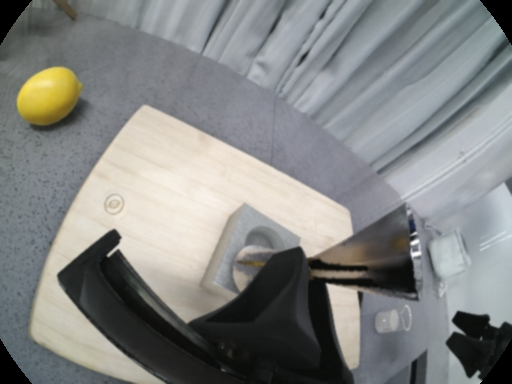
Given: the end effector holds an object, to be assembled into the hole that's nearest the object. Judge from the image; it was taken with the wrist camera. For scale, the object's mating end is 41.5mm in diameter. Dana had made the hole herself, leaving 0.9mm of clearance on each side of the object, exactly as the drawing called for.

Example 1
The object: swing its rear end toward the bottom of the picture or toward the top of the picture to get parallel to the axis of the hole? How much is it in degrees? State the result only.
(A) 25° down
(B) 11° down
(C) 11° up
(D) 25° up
C
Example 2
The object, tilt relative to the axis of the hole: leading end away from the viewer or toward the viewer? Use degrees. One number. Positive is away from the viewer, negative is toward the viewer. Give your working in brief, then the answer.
Leading end at [255, 271]
50 mm back along its center line: [309, 268]
If it were straight, that would be at [299, 256]
The difference has a component of 5.1 px away from the viewer
At about 1.17 px/mm, that's 5.1 / 1.17 = 4.4 mm
Its rear end leans asin(4.4 / 50) = 5° that way, so its leading end points toward the viewer
Answer: -5
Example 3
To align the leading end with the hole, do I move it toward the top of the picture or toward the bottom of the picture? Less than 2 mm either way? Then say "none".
up
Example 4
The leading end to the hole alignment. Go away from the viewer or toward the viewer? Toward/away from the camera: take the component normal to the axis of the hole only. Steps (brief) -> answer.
Leading end at [255, 271], hole at [266, 248]
Gap along the axis ≈ 6.1 mm
Pushed straight in, it lands at [251, 272]
Its miss has a component of 23.2 px toward the viewer
Scale that way ≈ 0.98 px/mm
Offset = 23.2 / 0.98 = 23.7 mm
Answer: away
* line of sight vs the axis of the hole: 38°
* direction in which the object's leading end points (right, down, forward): [-0.65, 0.30, 0.70]
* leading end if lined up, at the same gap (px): [270, 247]
